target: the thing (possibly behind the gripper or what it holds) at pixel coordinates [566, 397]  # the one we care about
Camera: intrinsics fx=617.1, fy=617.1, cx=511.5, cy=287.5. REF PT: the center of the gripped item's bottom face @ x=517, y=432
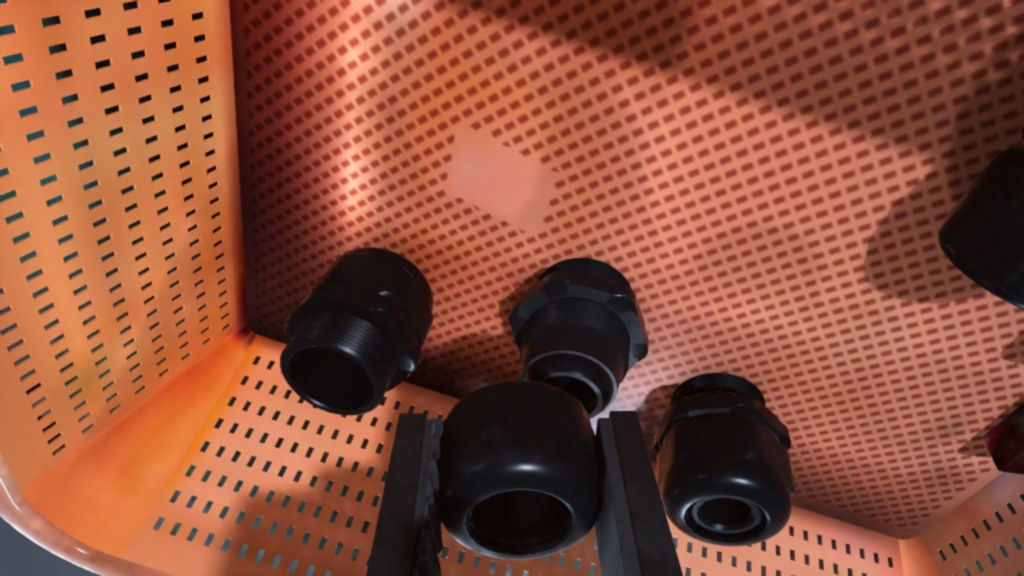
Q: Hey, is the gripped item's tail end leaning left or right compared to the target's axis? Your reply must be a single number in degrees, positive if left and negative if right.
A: -12
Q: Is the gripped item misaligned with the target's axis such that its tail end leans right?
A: Yes
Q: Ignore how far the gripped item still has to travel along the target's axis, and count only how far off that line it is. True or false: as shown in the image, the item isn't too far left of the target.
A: False
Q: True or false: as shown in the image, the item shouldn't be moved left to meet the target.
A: True
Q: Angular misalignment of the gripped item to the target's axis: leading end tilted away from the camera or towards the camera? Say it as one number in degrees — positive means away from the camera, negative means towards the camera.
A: 4
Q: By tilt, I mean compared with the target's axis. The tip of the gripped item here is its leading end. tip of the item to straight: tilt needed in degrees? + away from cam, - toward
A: -4°
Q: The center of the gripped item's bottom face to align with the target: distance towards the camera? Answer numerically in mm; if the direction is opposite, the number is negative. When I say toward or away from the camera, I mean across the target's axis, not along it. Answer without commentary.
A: -0.6
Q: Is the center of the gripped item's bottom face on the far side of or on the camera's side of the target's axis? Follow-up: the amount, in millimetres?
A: Camera's side, 0.6 mm
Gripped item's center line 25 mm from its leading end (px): x=520, y=517
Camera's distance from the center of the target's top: 17.5 cm
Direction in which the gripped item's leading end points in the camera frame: [-0.02, -0.58, 0.81]
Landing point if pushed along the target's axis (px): x=528, y=387
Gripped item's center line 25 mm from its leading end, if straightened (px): x=496, y=518
